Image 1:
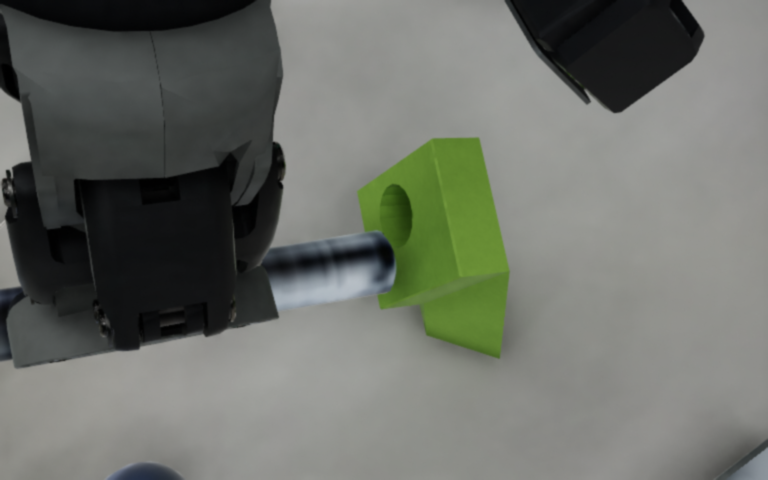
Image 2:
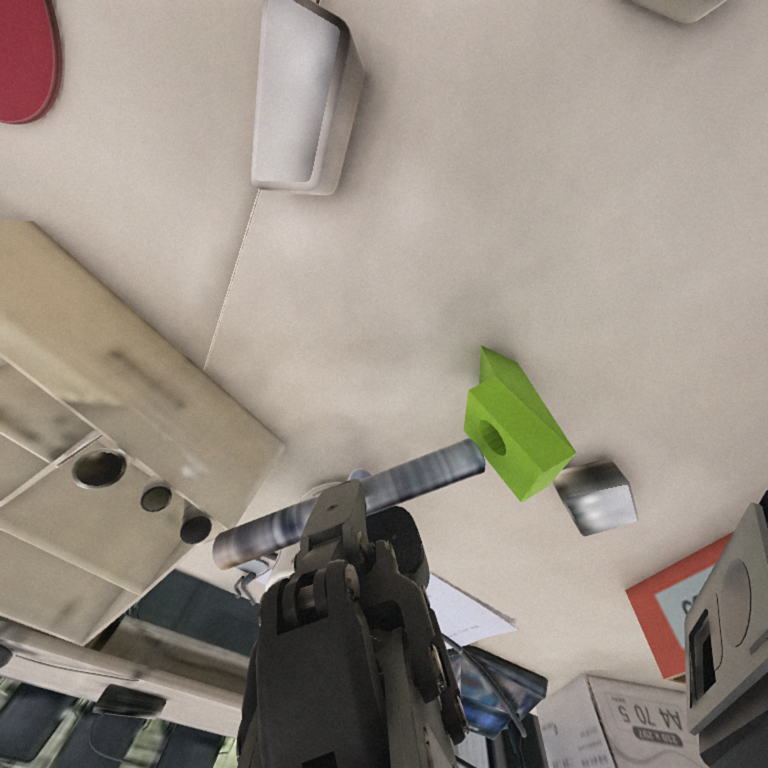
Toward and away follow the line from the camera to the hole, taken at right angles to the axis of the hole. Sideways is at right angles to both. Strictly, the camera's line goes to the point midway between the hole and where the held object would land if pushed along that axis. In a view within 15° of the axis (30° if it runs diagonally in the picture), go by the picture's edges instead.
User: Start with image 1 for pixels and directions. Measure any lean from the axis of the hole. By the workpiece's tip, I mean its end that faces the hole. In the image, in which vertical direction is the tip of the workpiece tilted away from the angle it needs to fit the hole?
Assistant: Up

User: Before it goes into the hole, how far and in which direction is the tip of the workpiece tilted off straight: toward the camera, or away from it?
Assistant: 8° toward the camera

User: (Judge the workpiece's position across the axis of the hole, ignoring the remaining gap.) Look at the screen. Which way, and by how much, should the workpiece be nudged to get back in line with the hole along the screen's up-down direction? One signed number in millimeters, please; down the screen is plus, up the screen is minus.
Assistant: -13 mm

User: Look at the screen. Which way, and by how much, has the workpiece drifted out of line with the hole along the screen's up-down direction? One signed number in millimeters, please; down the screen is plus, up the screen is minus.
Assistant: +13 mm

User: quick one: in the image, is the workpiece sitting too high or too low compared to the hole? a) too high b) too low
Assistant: b

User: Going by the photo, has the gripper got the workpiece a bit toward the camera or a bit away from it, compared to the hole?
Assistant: A bit toward the camera, 2 mm.
